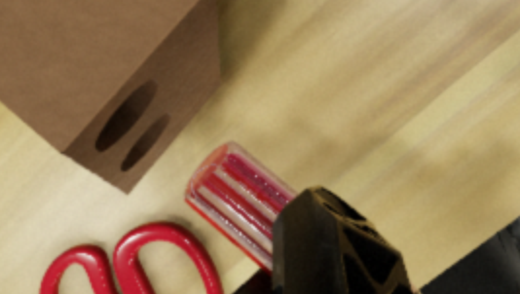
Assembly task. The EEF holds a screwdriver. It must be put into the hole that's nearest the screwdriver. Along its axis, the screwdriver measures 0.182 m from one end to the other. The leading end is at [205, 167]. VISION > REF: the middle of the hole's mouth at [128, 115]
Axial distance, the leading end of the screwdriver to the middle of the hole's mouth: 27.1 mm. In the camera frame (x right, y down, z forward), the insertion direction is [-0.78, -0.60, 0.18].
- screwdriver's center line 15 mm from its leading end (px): [246, 201]
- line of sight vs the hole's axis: 75°
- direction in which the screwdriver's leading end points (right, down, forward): [-0.77, -0.56, 0.30]
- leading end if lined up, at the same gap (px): [200, 174]
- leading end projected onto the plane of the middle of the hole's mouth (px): [132, 107]

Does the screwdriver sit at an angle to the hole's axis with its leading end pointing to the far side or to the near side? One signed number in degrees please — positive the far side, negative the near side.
7

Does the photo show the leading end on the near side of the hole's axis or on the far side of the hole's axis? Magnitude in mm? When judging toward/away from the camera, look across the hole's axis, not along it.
Unclear from this view: somewhere between 4 mm to the near side and 6 mm to the far side. A closer look or another angle would help.

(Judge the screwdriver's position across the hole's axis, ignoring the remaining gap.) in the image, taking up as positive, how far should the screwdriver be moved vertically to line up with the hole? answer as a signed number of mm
-2 mm
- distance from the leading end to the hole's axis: 3 mm
